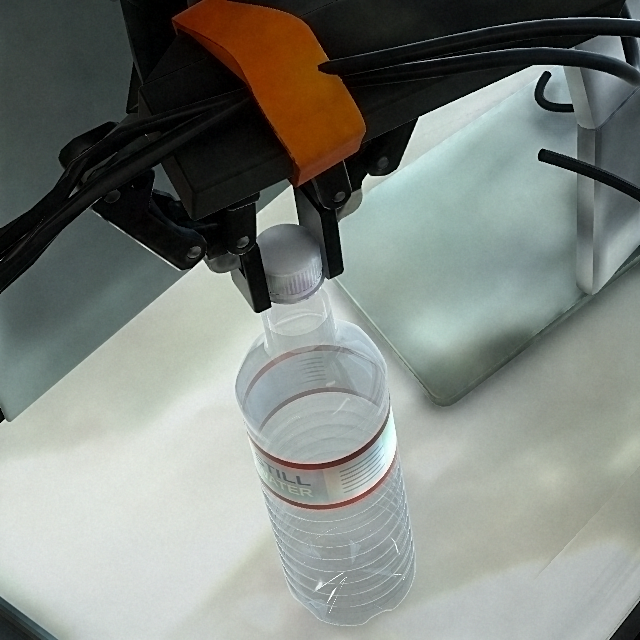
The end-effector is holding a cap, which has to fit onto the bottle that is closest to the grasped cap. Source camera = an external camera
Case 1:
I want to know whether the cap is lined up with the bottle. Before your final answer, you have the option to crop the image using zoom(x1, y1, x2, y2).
zoom(240, 220, 380, 360)
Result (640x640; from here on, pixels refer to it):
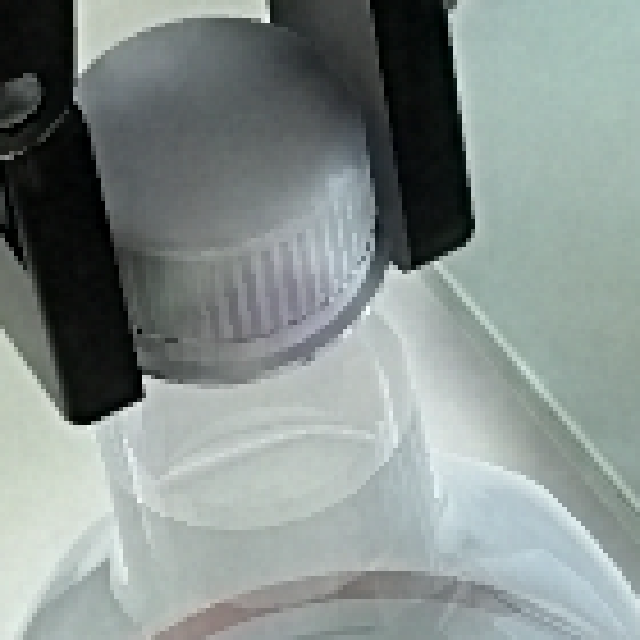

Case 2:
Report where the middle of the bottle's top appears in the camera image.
(253, 402)

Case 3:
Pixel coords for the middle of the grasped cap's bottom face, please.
(226, 259)

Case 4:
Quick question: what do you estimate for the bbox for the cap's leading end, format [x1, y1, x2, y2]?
[59, 132, 393, 389]

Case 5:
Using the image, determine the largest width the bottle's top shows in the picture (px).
265 px

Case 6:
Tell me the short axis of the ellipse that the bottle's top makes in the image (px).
201 px

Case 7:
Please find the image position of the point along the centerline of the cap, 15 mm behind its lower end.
(205, 140)

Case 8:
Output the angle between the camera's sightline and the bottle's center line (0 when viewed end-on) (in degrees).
40°

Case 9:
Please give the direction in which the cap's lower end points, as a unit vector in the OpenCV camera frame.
[0.10, 0.62, 0.78]

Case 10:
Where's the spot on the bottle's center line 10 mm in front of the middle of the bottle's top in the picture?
(236, 325)

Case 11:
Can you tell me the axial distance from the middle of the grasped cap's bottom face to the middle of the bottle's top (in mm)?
15.5 mm

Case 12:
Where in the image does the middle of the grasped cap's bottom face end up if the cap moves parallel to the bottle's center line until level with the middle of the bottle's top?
(252, 380)

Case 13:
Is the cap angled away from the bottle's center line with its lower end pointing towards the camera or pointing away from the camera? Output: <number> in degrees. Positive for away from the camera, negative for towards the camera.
1

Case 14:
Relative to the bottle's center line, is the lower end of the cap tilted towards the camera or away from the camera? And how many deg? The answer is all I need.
Away, 1°

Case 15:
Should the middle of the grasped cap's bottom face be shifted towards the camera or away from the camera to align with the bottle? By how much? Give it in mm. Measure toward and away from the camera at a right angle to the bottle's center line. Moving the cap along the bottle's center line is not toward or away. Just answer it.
Towards, 2.4 mm

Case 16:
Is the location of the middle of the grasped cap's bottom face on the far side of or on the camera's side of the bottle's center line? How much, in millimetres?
Far side, 2.4 mm

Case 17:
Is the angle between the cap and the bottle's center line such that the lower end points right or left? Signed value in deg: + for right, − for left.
-2
